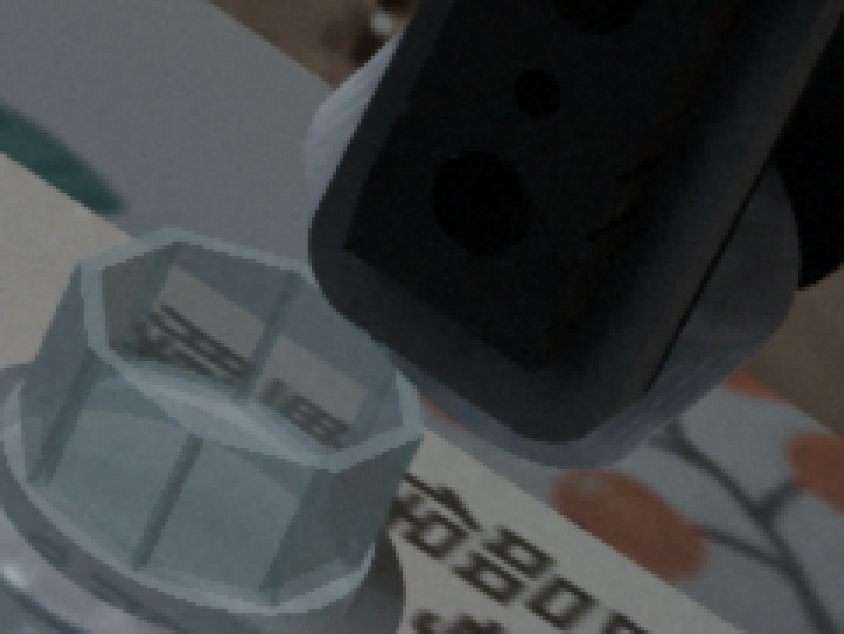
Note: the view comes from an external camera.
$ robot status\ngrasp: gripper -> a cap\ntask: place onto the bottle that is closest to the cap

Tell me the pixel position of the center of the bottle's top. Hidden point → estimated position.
(251, 346)

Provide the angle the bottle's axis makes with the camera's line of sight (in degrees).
59

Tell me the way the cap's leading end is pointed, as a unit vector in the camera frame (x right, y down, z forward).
[-0.62, 0.54, 0.57]

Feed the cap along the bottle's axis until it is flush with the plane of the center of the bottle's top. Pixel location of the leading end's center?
(426, 390)

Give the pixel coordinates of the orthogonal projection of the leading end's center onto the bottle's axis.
(306, 228)

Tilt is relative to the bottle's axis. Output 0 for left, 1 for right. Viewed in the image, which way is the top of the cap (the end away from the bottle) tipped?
1

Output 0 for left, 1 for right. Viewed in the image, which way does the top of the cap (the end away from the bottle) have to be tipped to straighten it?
0

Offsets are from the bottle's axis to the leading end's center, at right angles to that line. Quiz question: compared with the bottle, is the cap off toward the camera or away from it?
Away from it

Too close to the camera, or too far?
Too far.

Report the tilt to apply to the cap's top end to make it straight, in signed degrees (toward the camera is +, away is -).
-5°
